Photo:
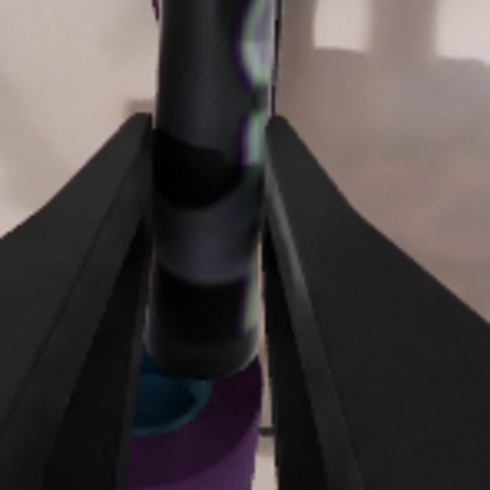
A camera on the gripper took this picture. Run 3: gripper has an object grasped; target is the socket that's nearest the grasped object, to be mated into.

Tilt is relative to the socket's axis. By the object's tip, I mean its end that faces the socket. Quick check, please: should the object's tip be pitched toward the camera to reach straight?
No
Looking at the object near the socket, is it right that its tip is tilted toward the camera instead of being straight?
Yes
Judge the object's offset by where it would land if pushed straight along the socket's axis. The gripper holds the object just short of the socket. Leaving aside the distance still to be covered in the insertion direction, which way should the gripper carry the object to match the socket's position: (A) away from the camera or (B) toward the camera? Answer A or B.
A
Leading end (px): (202, 343)
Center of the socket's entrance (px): (147, 373)
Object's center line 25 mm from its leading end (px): (208, 208)
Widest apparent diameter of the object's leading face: 115 px
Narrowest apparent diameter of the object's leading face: 84 px
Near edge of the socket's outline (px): (143, 428)
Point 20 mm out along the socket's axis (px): (148, 283)
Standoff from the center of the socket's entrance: 8.3 mm
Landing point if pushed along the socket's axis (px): (200, 378)
